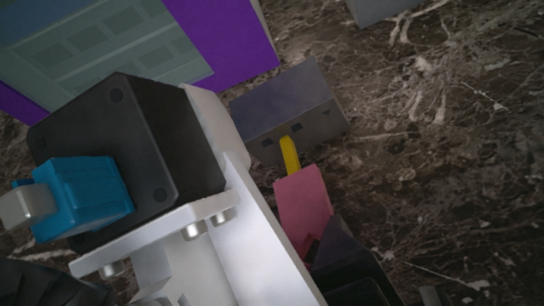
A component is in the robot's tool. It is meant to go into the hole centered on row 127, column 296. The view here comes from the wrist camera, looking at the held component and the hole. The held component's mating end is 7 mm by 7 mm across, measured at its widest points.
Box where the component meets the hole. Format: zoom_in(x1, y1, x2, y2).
zoom_in(230, 90, 330, 190)
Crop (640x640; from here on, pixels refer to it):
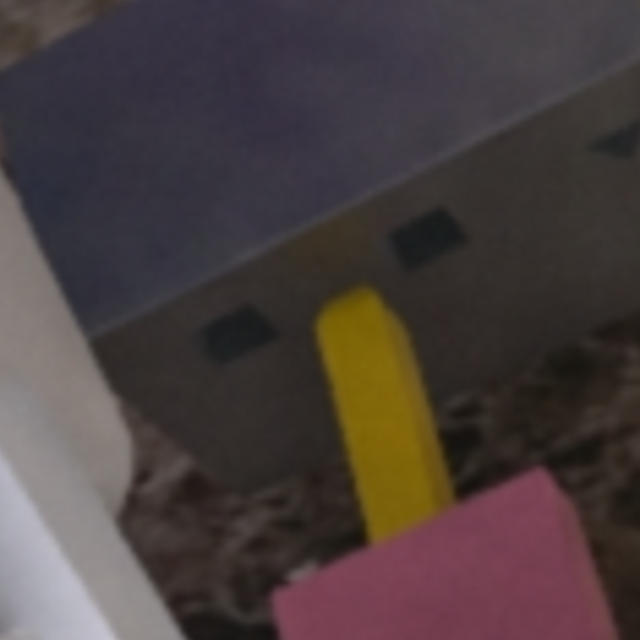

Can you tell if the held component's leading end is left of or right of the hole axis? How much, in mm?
8.5 mm left

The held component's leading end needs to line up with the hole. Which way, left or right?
Right

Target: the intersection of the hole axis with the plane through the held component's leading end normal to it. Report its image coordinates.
(433, 269)

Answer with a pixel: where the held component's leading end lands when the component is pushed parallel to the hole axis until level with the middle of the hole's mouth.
(345, 277)

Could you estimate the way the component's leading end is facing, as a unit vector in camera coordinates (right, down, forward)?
[-0.17, -0.74, 0.65]

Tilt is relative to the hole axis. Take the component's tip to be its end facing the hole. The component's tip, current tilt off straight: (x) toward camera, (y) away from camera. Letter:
y

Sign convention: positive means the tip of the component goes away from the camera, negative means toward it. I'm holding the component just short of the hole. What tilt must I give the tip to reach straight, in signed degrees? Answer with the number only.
-9.4

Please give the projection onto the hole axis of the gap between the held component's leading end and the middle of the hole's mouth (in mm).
3.7

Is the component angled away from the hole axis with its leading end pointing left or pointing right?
Right

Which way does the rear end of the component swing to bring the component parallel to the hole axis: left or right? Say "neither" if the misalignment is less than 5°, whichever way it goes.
neither

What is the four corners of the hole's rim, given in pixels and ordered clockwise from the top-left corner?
(372, 241), (443, 205), (471, 240), (402, 274)

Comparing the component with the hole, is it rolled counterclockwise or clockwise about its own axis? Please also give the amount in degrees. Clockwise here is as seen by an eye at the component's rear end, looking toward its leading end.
Hard to tell from this view: somewhere between 8.0° clockwise and 26.0° counterclockwise. A closer look or another angle would help.

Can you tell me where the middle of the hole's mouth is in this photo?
(422, 240)

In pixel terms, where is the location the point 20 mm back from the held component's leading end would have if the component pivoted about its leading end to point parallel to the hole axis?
(413, 472)
